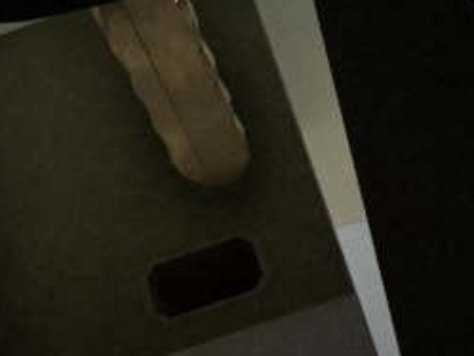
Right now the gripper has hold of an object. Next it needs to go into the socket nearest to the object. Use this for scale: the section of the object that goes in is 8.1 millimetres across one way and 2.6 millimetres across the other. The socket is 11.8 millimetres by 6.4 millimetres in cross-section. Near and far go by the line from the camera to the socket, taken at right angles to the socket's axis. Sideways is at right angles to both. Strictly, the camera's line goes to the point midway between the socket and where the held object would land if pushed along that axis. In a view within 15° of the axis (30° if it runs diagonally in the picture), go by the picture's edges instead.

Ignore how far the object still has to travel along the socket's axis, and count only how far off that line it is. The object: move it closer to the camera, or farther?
Closer

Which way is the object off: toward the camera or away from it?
Away from the camera, 8 mm.

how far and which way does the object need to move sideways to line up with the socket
7 mm left

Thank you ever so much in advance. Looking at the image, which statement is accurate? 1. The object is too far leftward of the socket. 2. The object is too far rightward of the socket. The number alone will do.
2

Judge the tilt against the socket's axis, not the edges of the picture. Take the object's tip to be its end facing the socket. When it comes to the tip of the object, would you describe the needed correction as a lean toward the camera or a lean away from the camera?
Away

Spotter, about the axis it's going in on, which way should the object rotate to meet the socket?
Counterclockwise

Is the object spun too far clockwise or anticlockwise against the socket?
clockwise

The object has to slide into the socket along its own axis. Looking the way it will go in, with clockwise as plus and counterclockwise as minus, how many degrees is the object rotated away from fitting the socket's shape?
+4°
